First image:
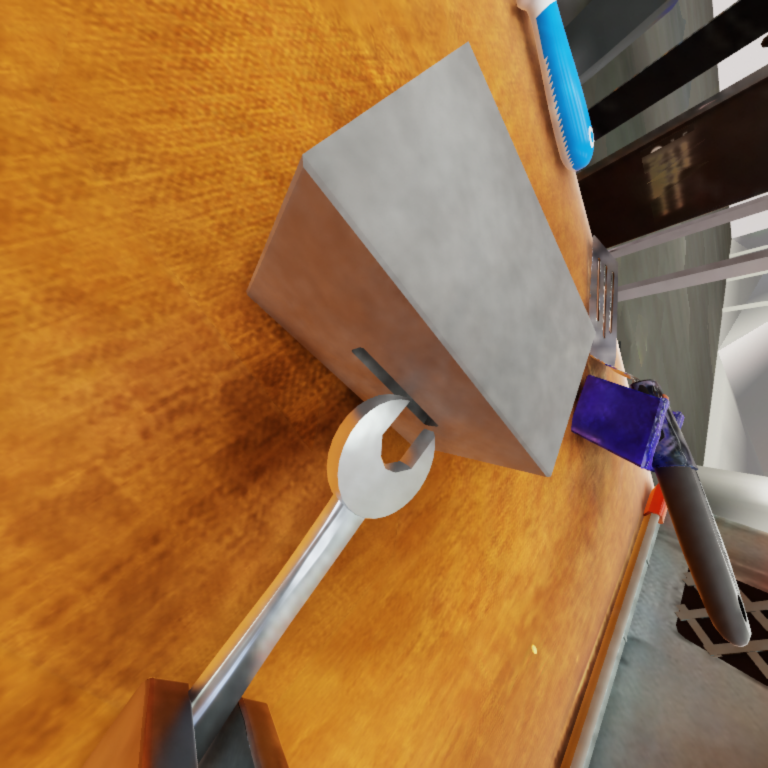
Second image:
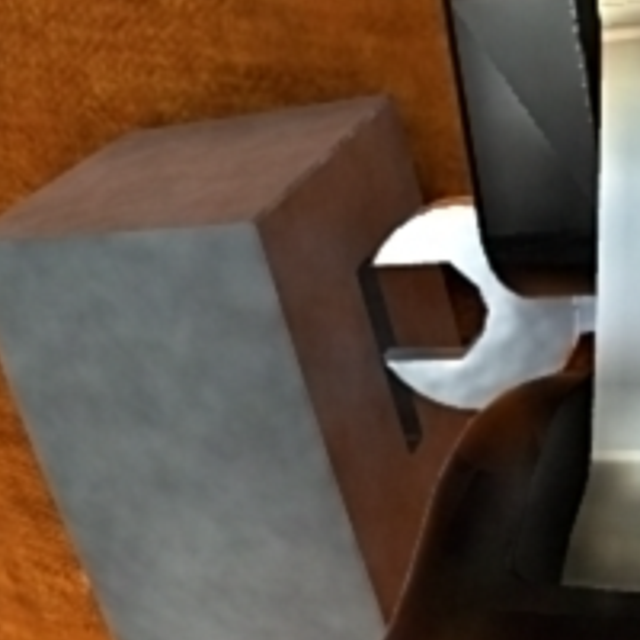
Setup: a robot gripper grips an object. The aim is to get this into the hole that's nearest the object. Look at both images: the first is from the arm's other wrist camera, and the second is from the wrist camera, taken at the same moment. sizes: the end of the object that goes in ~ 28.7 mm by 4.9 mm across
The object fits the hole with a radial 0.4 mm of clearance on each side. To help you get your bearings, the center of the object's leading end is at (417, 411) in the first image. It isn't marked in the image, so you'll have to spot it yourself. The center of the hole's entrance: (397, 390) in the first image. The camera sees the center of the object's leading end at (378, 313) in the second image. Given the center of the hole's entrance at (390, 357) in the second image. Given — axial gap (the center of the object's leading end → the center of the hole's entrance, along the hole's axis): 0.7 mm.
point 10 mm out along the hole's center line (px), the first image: (375, 424)
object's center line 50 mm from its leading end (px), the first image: (273, 614)
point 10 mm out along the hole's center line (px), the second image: (458, 353)
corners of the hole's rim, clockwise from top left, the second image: (370, 252), (424, 436), (410, 458), (355, 270)
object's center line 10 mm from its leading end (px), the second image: (449, 307)
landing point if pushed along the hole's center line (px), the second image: (373, 313)
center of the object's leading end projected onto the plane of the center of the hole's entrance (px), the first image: (419, 409)

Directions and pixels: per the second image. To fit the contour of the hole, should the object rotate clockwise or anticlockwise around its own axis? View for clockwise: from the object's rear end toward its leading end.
anticlockwise

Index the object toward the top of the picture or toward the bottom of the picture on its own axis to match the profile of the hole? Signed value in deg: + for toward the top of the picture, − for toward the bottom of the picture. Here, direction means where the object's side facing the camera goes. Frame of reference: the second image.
-9

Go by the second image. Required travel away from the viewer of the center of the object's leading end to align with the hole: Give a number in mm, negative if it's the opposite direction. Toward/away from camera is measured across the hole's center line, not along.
5

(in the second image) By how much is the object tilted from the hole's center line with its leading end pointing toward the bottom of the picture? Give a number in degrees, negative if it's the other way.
1

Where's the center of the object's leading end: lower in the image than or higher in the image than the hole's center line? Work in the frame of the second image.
higher

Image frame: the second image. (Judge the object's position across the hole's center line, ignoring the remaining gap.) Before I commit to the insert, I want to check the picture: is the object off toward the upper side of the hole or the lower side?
It's off toward the upper side in the picture.

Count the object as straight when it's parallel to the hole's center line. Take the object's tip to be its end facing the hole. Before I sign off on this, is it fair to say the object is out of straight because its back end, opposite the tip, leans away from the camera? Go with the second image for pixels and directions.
Yes

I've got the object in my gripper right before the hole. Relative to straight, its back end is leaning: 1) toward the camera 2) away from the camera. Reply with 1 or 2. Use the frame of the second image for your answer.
2

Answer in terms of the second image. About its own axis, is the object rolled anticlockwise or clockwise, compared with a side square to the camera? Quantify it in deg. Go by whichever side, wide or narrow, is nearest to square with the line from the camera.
anticlockwise, 17°
